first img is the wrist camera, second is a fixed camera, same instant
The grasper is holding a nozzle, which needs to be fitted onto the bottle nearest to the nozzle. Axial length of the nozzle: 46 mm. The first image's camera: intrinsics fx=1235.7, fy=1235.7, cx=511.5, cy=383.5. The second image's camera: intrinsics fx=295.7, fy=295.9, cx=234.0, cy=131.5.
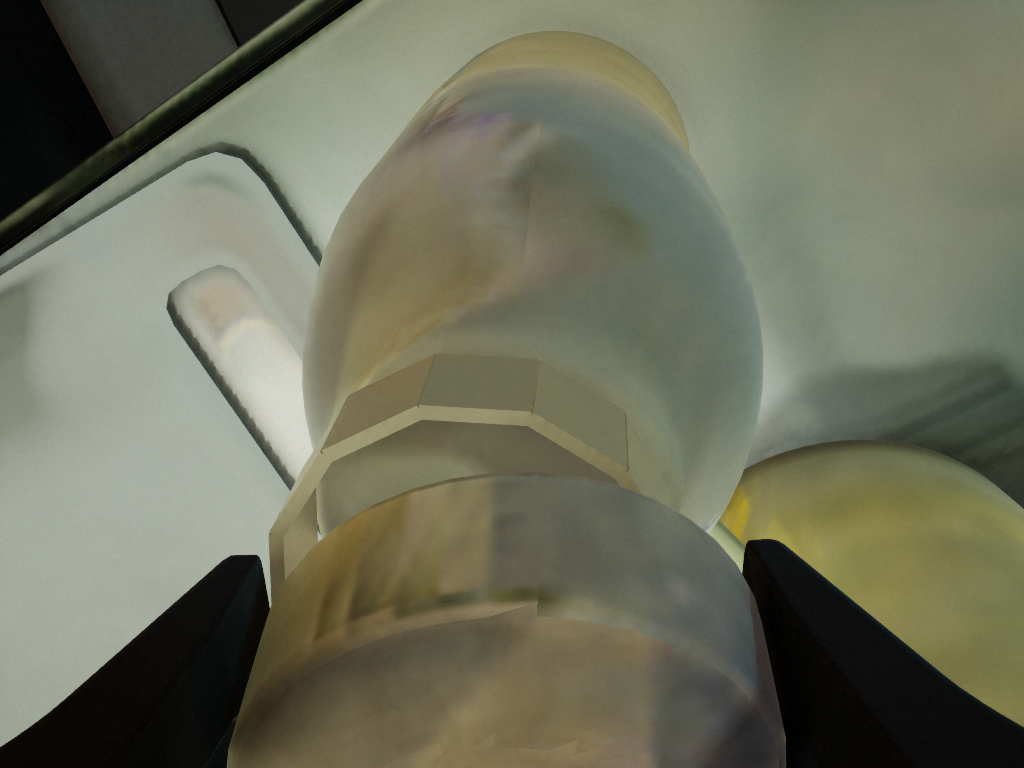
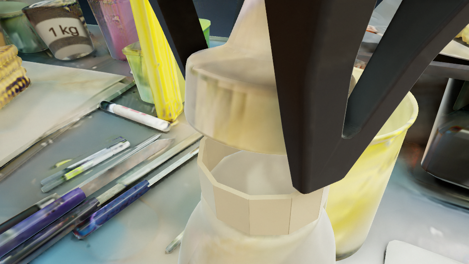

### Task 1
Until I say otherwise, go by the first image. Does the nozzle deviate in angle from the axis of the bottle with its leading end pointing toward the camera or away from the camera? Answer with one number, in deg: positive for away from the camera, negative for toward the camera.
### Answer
-9

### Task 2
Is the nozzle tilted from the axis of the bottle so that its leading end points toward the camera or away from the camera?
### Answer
toward

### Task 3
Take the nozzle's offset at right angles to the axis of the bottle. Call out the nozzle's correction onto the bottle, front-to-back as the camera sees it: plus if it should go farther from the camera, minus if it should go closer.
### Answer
-1.5 mm

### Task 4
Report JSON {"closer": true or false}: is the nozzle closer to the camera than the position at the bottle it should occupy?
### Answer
{"closer": false}

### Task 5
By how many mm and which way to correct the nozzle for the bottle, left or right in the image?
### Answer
4.6 mm left

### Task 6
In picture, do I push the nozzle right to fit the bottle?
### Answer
No

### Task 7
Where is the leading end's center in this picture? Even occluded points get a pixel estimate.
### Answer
(511, 654)

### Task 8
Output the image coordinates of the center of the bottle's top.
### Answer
(469, 593)

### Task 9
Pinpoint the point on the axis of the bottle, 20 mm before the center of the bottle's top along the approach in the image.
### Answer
(445, 726)

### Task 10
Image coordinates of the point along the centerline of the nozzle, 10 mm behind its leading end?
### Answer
(514, 740)

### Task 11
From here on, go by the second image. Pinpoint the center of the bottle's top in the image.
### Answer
(264, 148)

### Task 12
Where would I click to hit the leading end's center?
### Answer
(261, 120)

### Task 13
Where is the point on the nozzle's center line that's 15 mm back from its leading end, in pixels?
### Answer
(266, 68)

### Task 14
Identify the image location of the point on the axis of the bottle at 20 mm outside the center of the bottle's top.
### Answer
(264, 85)

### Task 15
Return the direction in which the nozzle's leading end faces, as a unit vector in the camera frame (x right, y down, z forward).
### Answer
[-0.05, 0.90, 0.44]

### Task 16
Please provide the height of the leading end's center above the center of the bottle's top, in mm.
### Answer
6.6 mm

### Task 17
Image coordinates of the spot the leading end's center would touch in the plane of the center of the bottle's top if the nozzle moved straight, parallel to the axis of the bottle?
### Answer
(261, 138)

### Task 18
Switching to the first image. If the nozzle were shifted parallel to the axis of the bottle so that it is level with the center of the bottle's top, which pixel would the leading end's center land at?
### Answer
(516, 614)

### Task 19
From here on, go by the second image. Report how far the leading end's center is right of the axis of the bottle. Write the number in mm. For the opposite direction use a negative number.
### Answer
-0.9

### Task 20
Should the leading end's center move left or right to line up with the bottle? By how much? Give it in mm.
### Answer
right, 0.9 mm

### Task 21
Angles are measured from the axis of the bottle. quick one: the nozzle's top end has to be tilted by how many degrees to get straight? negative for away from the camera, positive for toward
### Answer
+10°

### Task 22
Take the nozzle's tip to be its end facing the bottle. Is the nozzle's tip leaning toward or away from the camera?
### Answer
It's leaning toward the camera.
